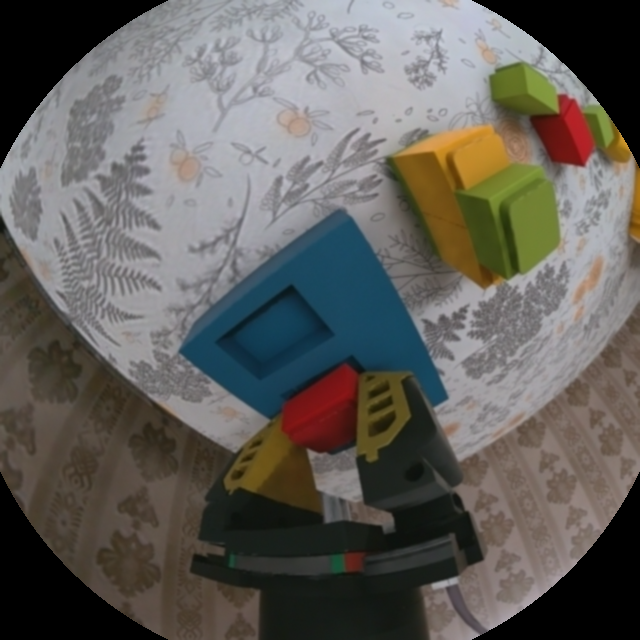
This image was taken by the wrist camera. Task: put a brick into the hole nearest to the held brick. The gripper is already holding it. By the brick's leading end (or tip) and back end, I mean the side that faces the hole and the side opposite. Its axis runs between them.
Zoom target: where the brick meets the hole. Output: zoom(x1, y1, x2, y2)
zoom(220, 280, 420, 480)
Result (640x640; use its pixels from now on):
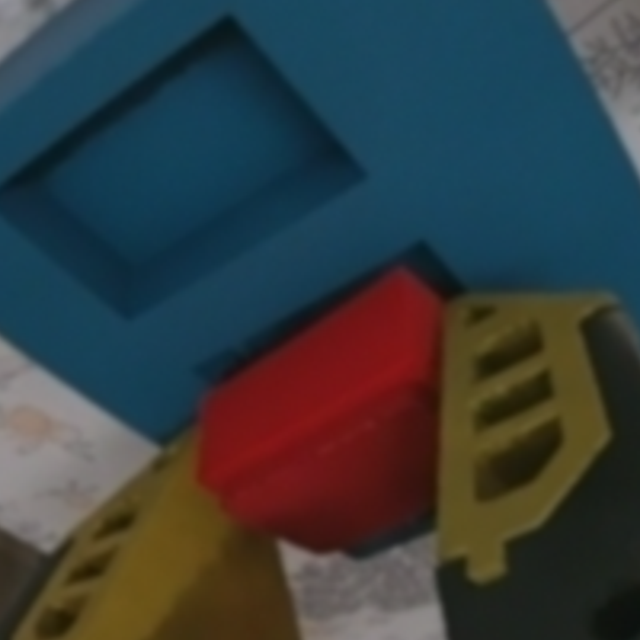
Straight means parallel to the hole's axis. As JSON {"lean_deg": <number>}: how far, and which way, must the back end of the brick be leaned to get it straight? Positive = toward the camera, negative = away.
{"lean_deg": -2}
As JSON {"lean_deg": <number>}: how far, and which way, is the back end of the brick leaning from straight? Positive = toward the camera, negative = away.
{"lean_deg": 2}
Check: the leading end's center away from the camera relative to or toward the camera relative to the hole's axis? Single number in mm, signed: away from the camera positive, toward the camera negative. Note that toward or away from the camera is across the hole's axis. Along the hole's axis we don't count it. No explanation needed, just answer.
0
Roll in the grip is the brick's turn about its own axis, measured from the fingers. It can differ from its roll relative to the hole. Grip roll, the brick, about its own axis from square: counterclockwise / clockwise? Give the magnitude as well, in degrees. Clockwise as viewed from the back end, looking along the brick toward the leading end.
counterclockwise, 8°
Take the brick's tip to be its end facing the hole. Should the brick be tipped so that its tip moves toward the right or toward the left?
Its tip should move toward the left.
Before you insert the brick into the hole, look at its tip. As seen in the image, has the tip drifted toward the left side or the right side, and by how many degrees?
The right side, 4 degrees
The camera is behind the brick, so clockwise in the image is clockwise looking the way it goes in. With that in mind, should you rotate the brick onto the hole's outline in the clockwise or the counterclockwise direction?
Rotate it in the clockwise direction.
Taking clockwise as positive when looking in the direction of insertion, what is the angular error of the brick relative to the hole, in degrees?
-8°
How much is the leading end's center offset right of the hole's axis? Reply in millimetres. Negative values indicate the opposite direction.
0
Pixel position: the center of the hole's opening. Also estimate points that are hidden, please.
[353, 358]
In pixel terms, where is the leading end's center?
[354, 381]
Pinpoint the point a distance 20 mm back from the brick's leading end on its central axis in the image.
[360, 472]
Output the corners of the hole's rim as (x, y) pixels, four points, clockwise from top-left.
[189, 369], [423, 238], [510, 340], [298, 447]
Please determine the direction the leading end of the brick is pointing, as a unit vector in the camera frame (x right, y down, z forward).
[-0.02, -0.52, 0.85]
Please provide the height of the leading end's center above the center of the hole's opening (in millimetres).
5 mm
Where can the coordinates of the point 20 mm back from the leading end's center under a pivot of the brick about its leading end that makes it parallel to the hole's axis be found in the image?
[369, 472]
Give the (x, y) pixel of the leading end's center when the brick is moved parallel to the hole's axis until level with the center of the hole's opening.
[350, 358]
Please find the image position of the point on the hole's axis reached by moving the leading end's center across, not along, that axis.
[356, 380]
